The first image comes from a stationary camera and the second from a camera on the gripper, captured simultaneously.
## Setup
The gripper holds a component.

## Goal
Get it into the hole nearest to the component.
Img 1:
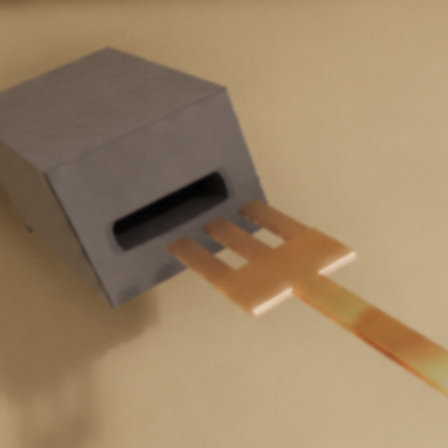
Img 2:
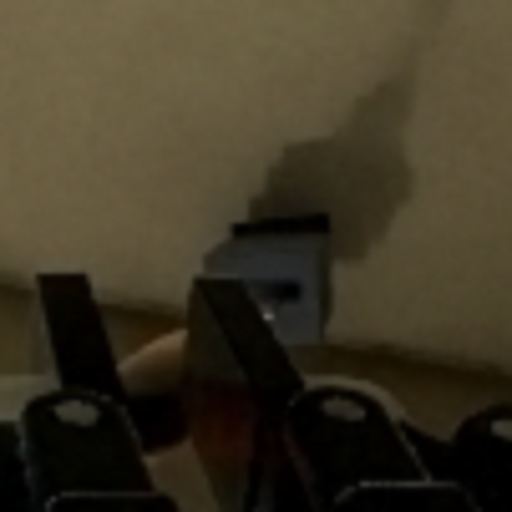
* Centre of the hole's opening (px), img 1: (171, 211)
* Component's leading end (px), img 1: (211, 224)
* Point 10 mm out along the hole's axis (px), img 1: (198, 228)
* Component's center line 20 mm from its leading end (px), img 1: (279, 264)
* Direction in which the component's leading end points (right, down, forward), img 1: [-0.58, -0.36, 0.73]
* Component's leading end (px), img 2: (253, 302)
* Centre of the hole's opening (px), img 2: (263, 291)
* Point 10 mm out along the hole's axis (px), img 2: (259, 296)
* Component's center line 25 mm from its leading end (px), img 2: (238, 317)
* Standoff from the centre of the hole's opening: 0.0131 m
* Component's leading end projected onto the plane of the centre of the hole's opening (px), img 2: (258, 295)
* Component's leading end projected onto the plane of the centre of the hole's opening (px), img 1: (176, 202)
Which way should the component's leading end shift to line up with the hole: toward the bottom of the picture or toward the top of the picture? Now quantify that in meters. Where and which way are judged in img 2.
0.0010 m up
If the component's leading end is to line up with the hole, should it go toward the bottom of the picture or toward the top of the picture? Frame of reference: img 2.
Up
